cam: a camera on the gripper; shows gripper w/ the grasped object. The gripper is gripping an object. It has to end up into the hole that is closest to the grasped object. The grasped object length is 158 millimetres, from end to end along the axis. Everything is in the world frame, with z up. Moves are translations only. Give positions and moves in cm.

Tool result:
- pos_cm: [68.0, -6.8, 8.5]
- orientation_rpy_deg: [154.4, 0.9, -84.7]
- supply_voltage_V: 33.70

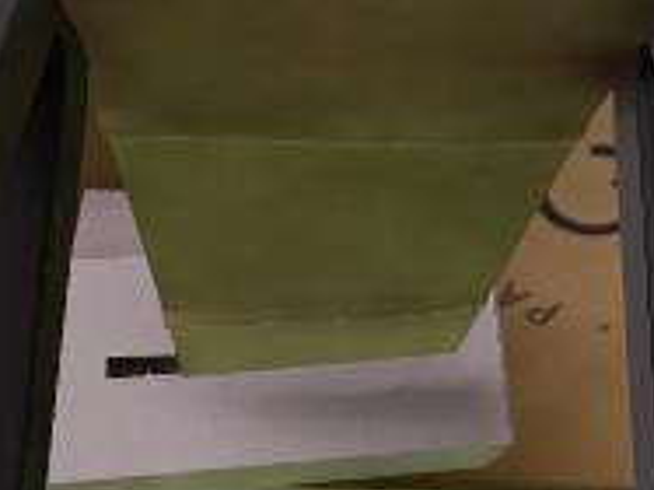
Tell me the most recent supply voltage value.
33.70 V
